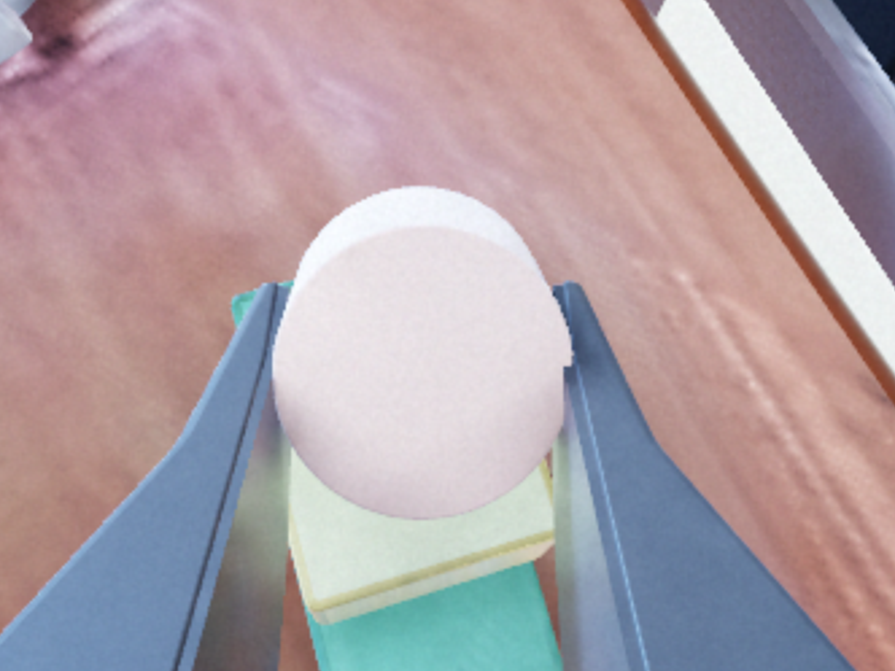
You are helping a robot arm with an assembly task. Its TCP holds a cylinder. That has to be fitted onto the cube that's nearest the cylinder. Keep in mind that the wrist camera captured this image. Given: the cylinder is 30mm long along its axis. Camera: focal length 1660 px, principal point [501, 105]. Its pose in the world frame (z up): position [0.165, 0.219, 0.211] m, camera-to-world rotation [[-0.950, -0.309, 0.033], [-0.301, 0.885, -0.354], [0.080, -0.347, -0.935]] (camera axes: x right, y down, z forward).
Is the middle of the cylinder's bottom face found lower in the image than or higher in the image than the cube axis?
higher

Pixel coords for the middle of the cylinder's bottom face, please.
[418, 312]

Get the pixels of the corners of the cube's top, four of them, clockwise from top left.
[240, 368], [493, 293], [571, 534], [308, 619]

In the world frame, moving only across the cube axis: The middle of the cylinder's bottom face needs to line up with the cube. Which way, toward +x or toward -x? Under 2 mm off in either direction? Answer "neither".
-x

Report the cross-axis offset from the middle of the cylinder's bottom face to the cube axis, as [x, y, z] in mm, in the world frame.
[-3.2, 13.4, 0.0]

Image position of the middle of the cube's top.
[404, 450]

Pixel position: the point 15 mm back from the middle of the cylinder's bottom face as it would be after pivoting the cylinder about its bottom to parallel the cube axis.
[423, 279]

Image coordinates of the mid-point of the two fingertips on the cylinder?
[432, 330]

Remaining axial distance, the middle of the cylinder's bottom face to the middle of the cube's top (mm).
Hard to tell from nearly end-on: probably 8 to 28 mm. A look from the side would settle it.

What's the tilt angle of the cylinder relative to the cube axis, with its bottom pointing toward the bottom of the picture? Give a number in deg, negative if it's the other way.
-24

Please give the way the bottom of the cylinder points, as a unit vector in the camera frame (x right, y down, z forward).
[-0.07, -0.07, 1.00]

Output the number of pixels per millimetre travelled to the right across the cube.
8.7

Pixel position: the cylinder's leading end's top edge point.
[421, 186]

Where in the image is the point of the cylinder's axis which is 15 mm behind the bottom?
[420, 340]

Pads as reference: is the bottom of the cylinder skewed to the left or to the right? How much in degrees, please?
2° left

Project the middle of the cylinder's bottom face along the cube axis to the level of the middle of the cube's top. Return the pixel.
[415, 333]
